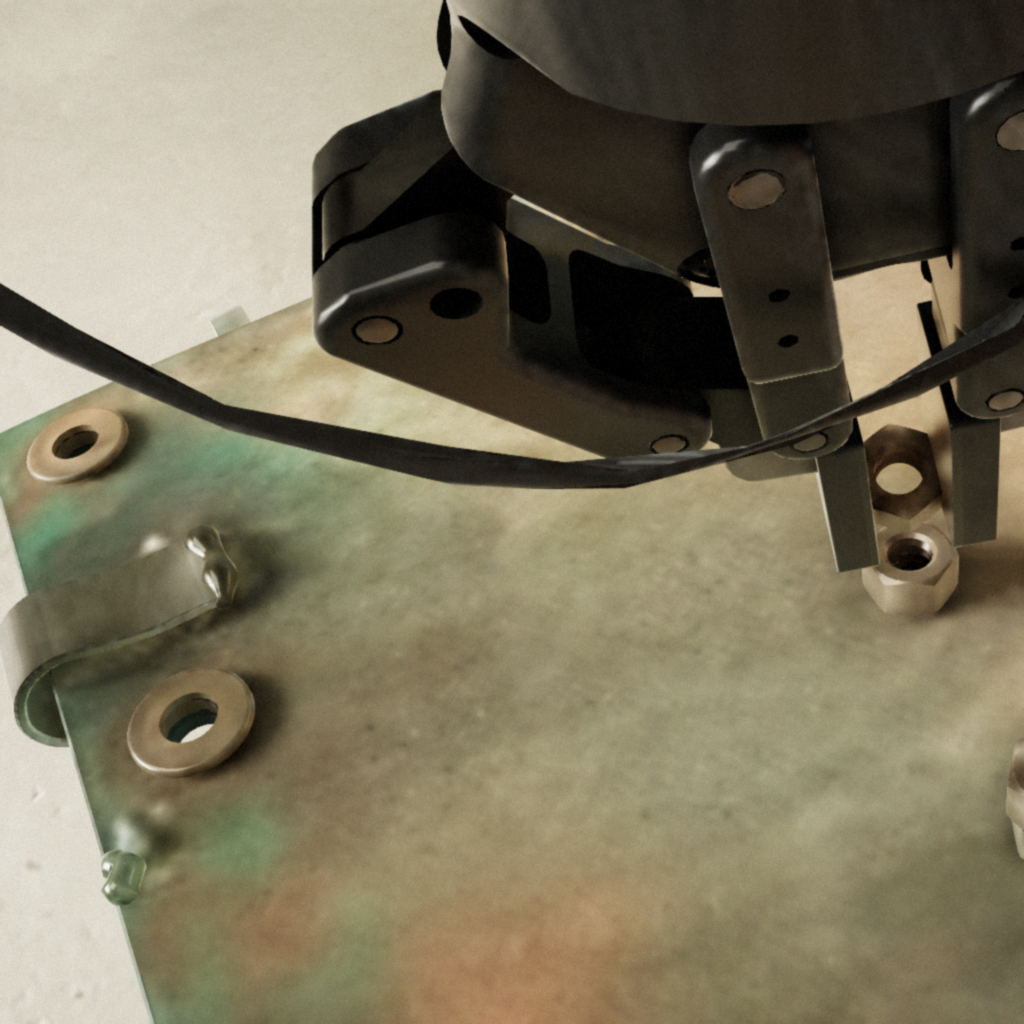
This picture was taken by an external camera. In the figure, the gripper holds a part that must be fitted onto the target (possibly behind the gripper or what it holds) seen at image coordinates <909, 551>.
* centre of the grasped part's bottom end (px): (899, 486)
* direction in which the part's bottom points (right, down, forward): [0.25, 0.28, 0.93]
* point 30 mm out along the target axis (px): (908, 423)
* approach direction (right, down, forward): [0.19, 0.69, 0.69]
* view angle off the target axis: 42.3°
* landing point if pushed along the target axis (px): (900, 560)
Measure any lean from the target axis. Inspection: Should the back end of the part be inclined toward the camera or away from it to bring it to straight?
The back end should be inclined 27.4° away from the camera.
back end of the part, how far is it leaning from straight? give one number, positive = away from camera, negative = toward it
-27.4°
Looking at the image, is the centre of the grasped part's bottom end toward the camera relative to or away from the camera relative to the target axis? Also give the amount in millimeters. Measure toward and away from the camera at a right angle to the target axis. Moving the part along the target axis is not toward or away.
toward, 2 mm
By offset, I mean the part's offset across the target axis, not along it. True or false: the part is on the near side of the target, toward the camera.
True
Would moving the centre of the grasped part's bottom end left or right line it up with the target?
right
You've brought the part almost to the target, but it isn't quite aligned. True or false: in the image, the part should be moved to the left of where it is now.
False
